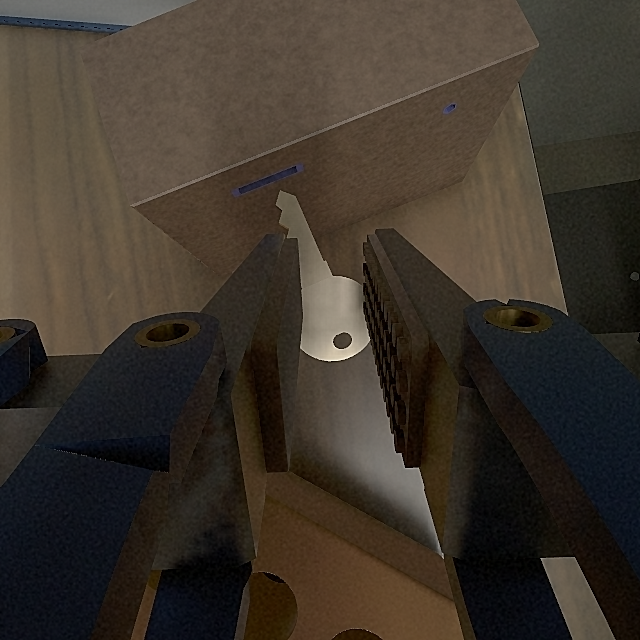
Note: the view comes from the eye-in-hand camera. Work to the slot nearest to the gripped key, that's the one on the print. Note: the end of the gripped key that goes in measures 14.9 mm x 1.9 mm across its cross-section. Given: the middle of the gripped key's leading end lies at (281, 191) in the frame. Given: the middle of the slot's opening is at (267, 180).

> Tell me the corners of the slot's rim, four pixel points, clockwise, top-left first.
(237, 188), (295, 165), (297, 172), (240, 194)
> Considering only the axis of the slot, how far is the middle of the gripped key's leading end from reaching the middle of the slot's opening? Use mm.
5.6 mm
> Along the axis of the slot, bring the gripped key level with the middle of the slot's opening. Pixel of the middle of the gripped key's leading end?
(273, 172)
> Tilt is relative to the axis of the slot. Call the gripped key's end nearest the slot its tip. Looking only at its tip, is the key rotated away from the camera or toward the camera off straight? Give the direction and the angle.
Toward the camera, 6°
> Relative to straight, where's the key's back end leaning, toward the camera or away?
It's leaning away from the camera.
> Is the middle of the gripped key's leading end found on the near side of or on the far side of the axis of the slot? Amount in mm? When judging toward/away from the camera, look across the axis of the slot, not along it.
near side, 2.8 mm
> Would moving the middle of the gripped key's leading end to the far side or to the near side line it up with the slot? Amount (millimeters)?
far side, 2.8 mm
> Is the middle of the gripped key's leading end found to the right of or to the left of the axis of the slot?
right
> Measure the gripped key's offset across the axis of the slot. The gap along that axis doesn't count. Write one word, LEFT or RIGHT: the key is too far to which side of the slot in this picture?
RIGHT
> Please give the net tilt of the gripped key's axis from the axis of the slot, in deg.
6 degrees
